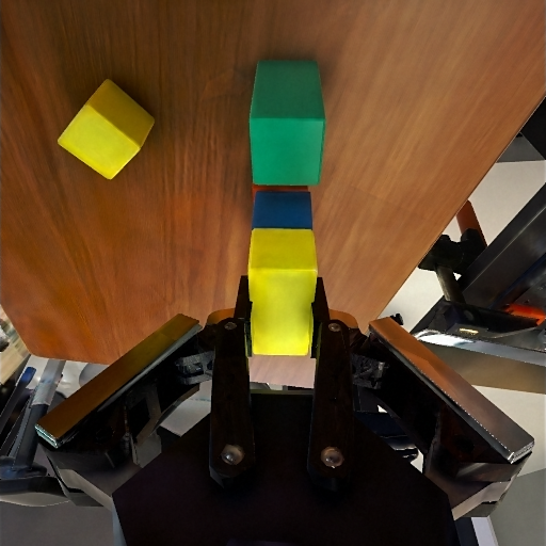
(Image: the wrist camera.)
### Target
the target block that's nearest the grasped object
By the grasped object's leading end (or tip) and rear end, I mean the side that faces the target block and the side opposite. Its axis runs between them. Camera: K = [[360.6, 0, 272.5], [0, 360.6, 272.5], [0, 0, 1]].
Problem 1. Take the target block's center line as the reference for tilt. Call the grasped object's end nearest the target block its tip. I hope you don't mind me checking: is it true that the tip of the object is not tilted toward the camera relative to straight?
Yes
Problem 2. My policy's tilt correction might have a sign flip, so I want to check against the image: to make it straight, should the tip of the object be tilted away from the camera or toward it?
The tip should be tilted toward the camera.
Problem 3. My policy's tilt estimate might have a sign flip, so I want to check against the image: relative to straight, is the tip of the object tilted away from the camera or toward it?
The tip is tilted away from the camera.
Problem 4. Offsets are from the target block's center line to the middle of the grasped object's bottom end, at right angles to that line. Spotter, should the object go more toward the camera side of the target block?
No
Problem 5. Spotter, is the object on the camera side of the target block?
Yes
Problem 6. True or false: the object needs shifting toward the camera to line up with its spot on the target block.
False
